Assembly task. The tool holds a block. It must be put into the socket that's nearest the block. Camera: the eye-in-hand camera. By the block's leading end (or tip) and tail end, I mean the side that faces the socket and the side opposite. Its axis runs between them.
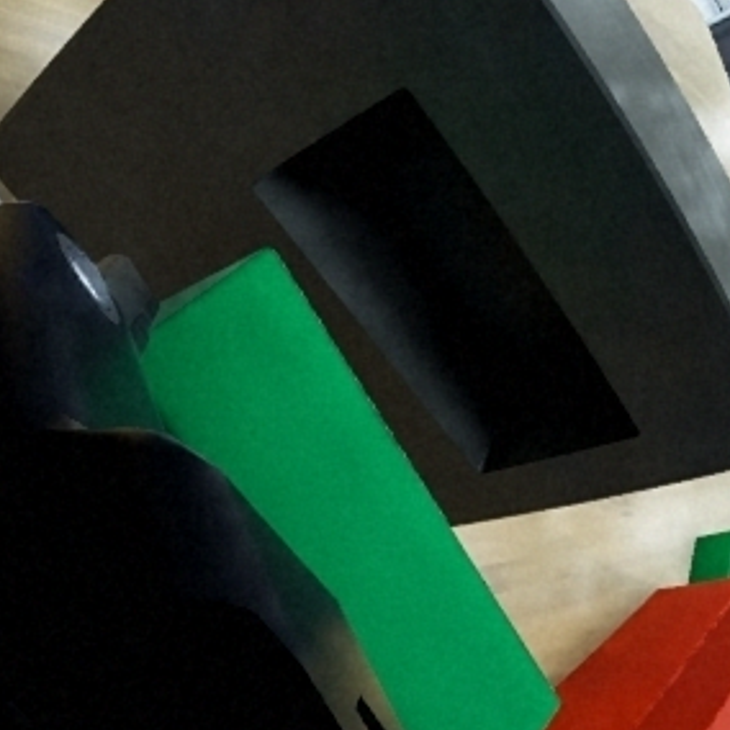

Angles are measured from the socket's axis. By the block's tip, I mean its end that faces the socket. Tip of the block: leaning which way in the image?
Right
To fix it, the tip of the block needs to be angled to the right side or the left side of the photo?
It needs to be angled to the left side.
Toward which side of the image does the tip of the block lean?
Right
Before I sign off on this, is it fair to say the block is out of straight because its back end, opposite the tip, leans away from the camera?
Yes
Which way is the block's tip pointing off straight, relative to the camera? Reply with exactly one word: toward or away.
toward
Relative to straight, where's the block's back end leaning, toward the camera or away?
It's leaning away from the camera.
